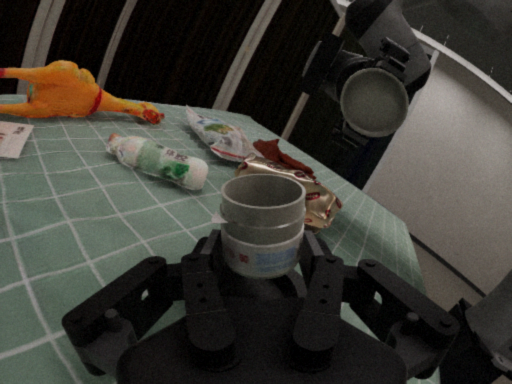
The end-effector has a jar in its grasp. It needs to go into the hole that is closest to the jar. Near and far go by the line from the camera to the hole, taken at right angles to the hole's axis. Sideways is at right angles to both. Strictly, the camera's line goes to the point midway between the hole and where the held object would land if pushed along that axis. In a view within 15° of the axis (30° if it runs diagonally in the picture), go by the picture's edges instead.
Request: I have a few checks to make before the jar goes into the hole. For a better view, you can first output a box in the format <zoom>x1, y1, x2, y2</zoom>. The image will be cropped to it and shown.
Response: <zoom>120, 140, 350, 370</zoom>
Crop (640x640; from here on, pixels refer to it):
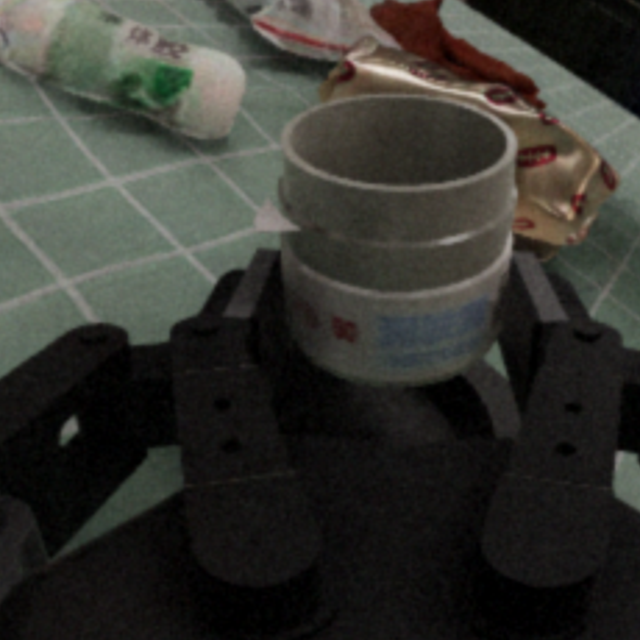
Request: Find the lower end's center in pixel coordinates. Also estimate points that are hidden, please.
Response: (393, 320)
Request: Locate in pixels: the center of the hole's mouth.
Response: (408, 404)
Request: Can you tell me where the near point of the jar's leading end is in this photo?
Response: (352, 386)
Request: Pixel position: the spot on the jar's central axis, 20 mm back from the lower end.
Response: (395, 247)
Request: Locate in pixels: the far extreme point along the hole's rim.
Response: (438, 355)
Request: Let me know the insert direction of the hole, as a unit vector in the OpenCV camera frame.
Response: [-0.44, 0.81, 0.38]
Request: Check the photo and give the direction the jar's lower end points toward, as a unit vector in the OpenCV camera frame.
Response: [-0.01, 0.91, 0.41]
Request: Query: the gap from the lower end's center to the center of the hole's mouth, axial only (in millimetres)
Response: 21.8
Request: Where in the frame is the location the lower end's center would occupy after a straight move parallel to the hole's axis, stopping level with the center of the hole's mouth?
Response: (353, 381)
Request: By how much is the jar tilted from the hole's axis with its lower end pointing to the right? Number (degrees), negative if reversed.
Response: +23
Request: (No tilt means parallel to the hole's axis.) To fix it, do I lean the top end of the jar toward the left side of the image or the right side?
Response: Right side
